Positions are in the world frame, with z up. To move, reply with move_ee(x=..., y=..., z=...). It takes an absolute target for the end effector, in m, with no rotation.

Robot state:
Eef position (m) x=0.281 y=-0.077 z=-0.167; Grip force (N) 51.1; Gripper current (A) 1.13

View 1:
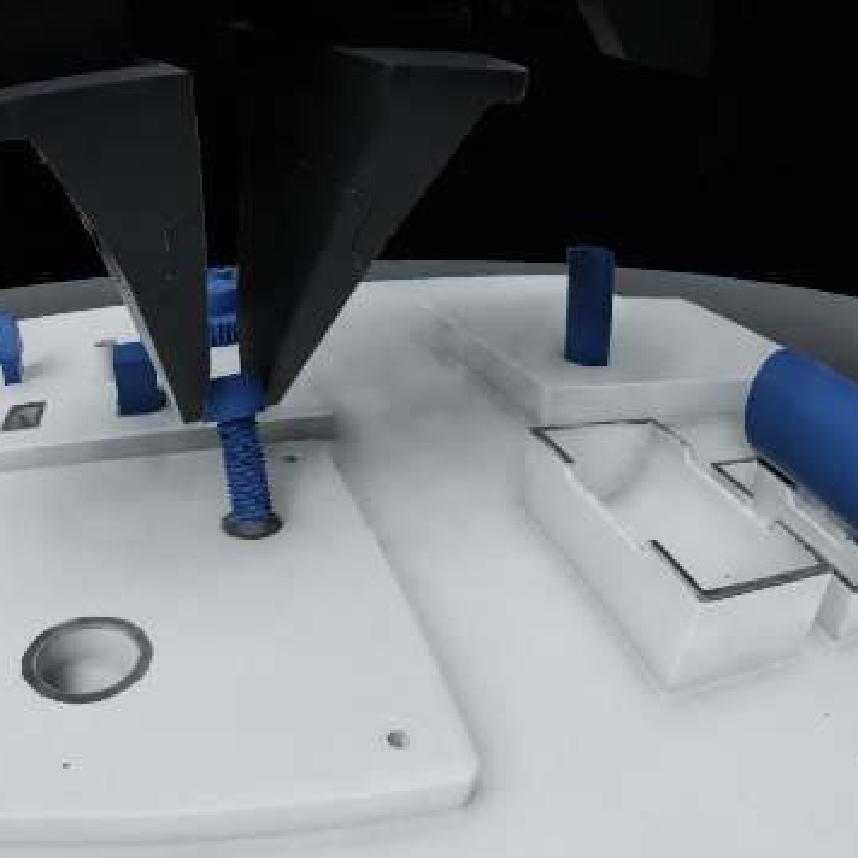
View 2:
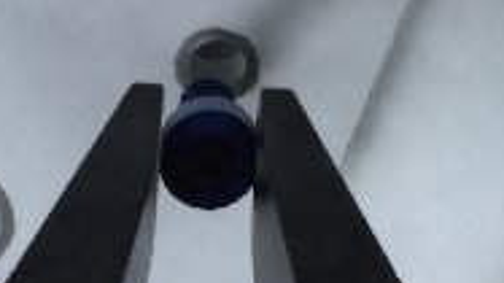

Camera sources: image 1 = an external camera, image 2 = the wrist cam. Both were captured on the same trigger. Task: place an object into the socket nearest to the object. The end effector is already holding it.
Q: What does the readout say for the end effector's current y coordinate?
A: -0.077

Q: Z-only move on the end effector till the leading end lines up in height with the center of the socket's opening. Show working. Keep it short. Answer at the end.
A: Now at x=0.281 y=-0.077 z=-0.167
Move by x=0.000 y=0.000 z=-0.004
x: 0.281 + 0.000 = 0.281
y: -0.077 + 0.000 = -0.077
z: -0.167 - 0.004 = -0.171
Answer: move_ee(x=0.281, y=-0.077, z=-0.171)
